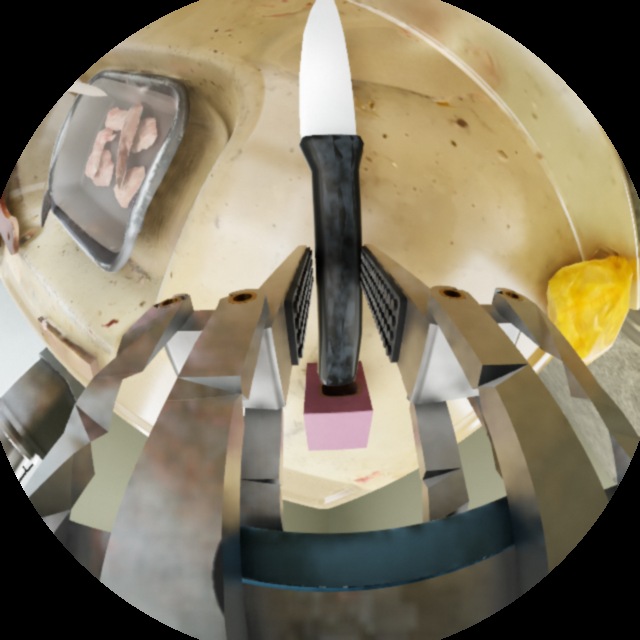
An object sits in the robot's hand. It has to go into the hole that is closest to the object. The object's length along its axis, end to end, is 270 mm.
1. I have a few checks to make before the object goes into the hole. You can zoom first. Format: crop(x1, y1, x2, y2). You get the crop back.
crop(260, 170, 510, 420)
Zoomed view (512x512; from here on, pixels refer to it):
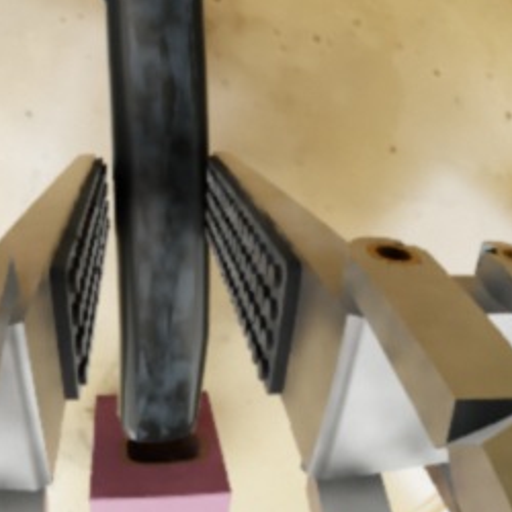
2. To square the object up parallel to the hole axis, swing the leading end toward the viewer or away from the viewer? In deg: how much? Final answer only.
2 degrees toward
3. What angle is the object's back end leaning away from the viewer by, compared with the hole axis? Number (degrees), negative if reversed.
-2
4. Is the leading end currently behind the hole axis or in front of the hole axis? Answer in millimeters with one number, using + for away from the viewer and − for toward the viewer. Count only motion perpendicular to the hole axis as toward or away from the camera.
-4
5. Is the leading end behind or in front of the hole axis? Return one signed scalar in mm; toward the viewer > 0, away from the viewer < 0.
+4
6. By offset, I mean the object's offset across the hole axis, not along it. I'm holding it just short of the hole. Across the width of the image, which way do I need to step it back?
To the right.
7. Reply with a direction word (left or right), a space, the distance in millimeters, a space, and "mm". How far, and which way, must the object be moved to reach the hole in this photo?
right 2 mm
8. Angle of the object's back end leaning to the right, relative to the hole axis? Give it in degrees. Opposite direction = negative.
0
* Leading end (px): x=158, y=433
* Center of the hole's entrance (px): x=164, y=447
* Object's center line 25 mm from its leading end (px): x=158, y=374
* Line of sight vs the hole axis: 47 degrees
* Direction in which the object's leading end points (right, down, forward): [0.04, 0.88, 0.47]
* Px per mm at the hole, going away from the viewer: 1.9
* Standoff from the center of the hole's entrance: 10 mm
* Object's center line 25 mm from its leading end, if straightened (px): x=158, y=372
